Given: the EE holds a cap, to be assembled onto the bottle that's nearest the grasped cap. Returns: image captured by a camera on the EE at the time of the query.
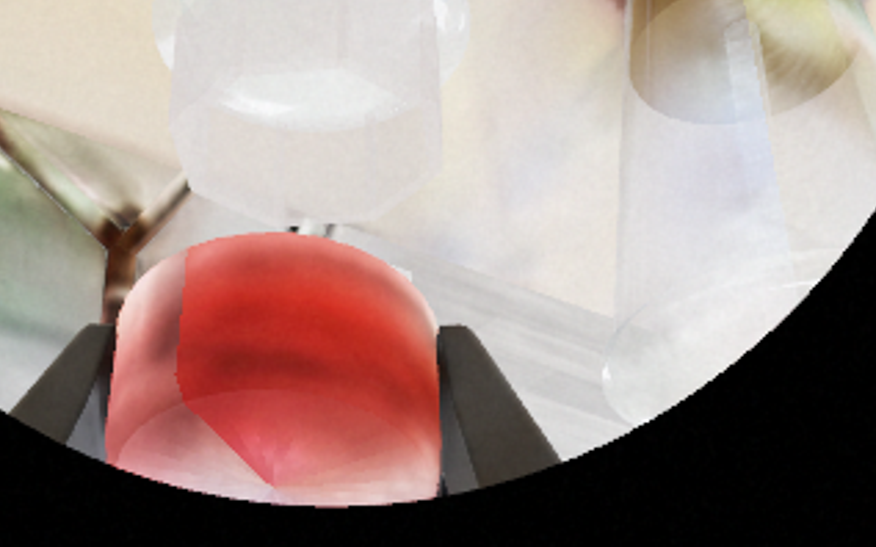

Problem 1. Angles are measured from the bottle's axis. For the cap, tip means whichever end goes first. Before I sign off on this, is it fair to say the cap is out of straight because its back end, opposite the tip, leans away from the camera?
No
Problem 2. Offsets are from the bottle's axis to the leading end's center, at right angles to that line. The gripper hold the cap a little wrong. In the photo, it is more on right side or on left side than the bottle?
Left side
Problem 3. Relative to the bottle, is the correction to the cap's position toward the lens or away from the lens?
Toward the lens
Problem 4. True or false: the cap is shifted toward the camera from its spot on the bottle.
False
